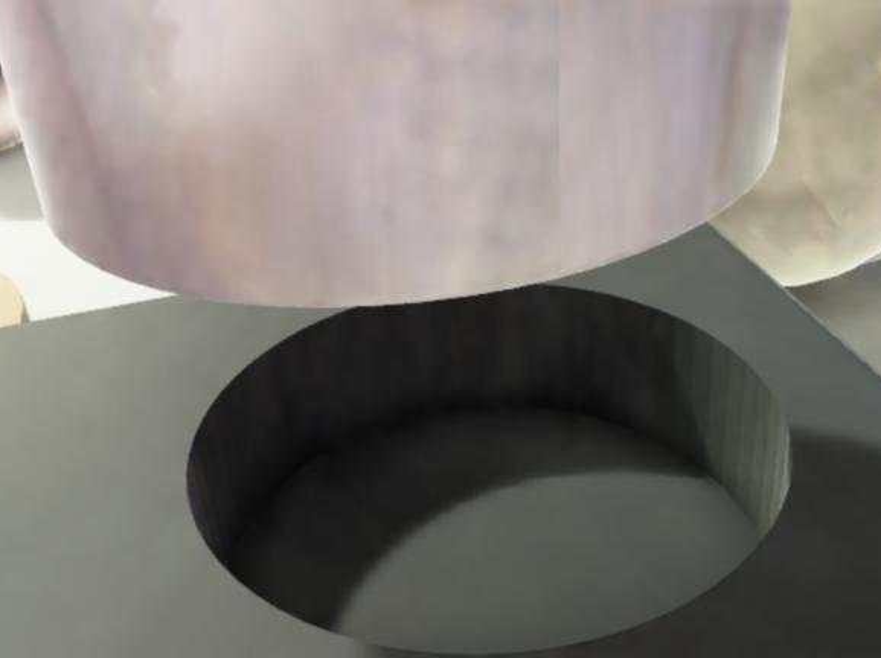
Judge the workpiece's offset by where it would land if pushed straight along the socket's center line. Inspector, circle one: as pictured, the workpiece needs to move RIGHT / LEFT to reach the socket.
Right

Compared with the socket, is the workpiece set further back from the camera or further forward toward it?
Further forward

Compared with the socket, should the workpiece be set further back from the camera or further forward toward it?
Further back

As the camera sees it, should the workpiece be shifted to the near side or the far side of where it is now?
the far side
